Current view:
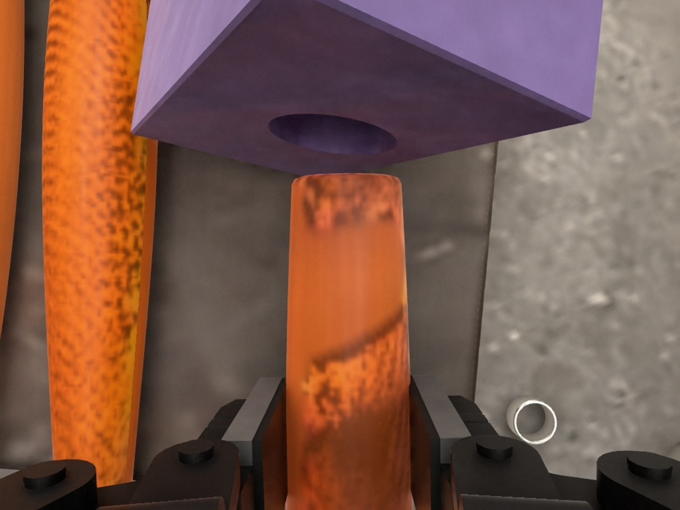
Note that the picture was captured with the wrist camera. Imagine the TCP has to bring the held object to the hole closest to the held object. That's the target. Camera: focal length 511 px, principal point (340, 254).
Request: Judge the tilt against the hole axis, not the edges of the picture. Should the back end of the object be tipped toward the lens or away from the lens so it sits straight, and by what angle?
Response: Toward the lens, 8°
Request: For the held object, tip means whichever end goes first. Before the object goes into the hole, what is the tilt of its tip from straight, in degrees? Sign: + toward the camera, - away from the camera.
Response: +8°
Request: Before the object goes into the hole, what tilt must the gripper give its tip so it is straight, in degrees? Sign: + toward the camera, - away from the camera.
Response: -8°
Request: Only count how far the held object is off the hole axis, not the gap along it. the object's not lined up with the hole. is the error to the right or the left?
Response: to the right
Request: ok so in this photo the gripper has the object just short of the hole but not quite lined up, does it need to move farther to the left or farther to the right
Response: farther to the left
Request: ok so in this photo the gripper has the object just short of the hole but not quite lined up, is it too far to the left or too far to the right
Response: too far to the right
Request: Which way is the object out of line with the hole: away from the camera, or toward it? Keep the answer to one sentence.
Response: It is out of line toward the camera.
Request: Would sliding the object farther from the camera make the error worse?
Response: No
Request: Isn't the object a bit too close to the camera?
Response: Yes
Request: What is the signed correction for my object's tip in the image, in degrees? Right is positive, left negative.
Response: 8°
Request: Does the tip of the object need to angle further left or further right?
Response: Further right
